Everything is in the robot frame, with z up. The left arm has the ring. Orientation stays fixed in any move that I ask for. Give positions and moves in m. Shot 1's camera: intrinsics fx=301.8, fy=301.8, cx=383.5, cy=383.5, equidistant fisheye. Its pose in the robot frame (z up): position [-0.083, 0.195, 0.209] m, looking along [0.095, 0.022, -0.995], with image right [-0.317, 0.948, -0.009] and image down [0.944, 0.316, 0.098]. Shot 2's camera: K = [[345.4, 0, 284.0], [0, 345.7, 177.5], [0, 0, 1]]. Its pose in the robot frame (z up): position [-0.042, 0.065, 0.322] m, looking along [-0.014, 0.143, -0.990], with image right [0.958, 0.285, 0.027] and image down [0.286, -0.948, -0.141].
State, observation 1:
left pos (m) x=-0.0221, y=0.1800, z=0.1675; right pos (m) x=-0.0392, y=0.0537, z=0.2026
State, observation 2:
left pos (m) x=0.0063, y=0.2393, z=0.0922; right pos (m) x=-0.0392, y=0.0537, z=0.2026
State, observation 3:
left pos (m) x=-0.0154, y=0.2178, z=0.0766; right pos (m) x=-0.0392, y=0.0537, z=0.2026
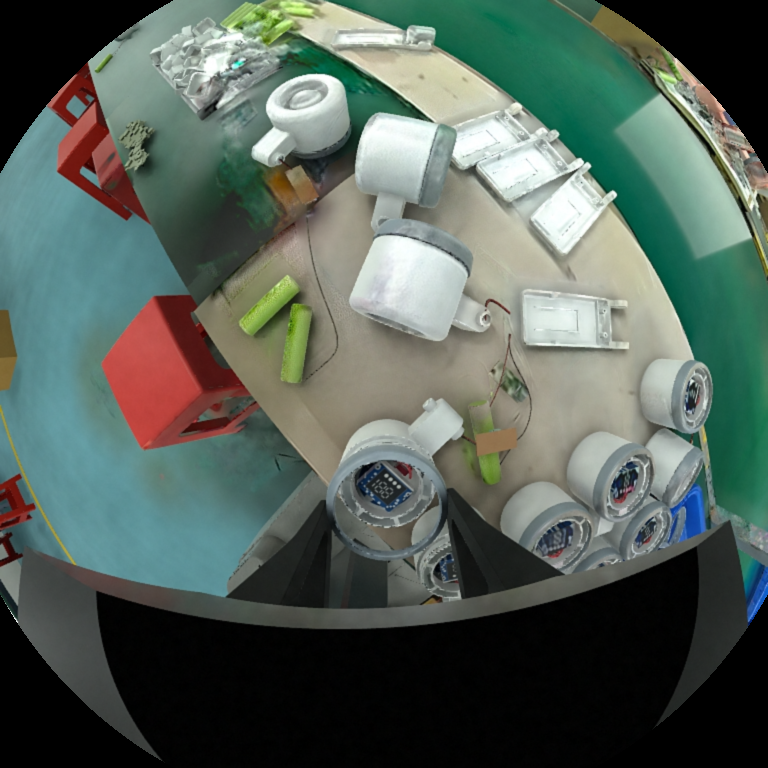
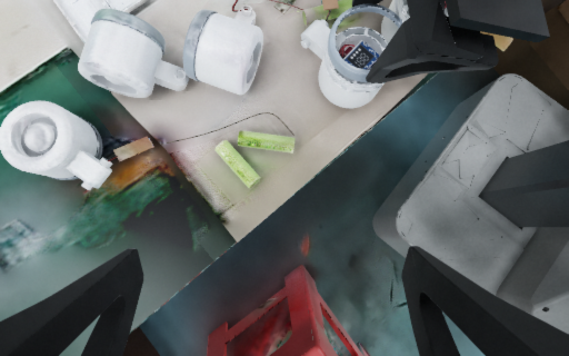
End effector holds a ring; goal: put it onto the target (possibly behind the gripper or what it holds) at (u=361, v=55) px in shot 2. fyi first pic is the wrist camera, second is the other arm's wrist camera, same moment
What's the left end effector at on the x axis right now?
-0.0154 m
